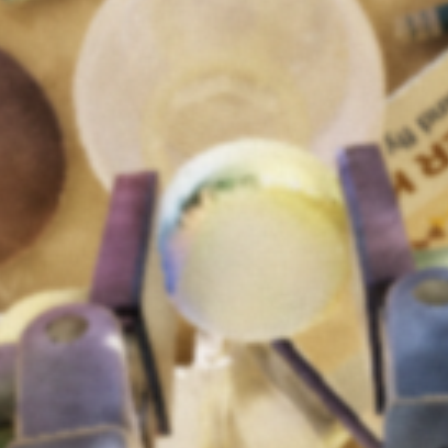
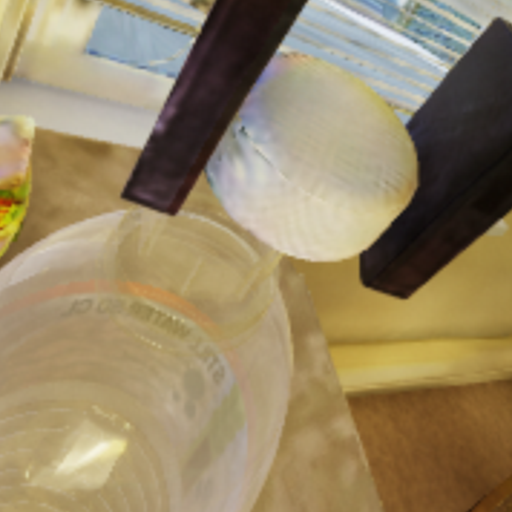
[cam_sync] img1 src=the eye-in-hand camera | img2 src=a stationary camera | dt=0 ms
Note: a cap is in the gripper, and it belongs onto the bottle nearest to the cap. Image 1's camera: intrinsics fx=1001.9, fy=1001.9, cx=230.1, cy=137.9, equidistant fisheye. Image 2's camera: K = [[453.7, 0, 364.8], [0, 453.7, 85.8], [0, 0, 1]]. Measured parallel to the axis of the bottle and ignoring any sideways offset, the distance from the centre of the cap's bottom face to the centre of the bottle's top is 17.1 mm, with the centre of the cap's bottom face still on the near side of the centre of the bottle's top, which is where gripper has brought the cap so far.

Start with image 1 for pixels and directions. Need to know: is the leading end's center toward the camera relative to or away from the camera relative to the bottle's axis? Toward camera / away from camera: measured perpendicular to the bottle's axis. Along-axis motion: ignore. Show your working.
Image 1: leading end at [254, 226], bottle at [222, 153]
Image 2: leading end at [299, 168], bottle at [226, 212]
Let g be the gap along the axis, d the offset away from image 1's camera, and s the offset to the right in image 1
s ≈ 5.7 mm
In image 1 it looks 10.1 mm out along the axis: 0.26 g + 0.96 d - 0.06 s = 10.1
In image 2 it looks 9.9 mm out along the axis: 0.8 g - 0.61 d + 0.01 s = 9.9
Solving: g = 17.1 mm, d = 6.3 mm
Final answer: Away
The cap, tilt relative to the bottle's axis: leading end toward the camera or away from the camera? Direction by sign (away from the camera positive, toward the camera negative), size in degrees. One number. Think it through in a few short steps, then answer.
If it were straight, the cap would be seen about 19° from end-on
It's seen about 32° from end-on
Its back end leans 32 - 19 = 13° away from the camera, so its leading end points toward the camera
Final answer: -13
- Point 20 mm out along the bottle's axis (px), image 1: [218, 189]
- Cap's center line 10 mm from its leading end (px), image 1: [256, 263]
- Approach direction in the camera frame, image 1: [0.03, -0.24, 0.97]
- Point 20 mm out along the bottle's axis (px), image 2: [283, 117]
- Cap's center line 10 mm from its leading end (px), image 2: [334, 122]
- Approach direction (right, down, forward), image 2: [-0.52, 0.81, 0.27]
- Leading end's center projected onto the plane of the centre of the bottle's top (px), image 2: [247, 252]
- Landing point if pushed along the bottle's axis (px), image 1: [254, 192]
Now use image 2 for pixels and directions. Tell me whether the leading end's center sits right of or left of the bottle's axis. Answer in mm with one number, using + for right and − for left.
6.1
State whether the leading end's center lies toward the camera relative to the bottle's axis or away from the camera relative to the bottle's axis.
Toward
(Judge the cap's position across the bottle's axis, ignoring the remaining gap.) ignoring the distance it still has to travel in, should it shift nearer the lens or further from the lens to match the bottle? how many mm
further from the lens, 5.8 mm
